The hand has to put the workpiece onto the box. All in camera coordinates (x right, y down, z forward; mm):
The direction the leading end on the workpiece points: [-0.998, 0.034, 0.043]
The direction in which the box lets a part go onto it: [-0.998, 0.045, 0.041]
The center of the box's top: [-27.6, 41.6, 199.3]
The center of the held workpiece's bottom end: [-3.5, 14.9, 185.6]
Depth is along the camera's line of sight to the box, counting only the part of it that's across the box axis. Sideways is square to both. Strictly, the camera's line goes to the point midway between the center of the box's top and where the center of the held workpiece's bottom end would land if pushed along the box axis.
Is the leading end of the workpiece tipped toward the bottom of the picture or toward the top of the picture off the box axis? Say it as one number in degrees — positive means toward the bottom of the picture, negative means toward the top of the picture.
-1
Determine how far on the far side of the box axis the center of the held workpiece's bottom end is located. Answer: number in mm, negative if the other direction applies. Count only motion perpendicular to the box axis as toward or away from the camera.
-16.1
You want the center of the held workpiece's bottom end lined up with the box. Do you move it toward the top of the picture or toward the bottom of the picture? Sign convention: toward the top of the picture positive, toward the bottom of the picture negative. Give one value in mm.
-23.5
